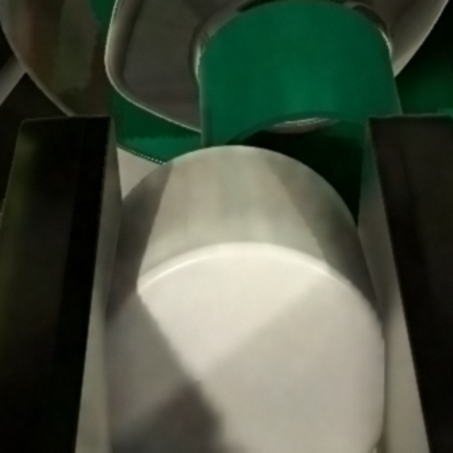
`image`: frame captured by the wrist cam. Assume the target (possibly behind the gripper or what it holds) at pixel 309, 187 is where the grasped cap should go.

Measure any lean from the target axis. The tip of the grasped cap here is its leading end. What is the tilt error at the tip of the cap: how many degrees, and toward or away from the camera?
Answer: 24° away from the camera
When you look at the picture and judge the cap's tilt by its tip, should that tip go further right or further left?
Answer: The tip should go further right.
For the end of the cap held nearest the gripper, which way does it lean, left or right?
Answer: right
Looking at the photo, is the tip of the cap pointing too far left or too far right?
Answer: It's pointing too far left.
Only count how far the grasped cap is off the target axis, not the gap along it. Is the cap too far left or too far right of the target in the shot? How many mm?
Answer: Left, 7.7 mm
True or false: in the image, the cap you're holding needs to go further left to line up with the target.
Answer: False
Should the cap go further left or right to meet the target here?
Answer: right
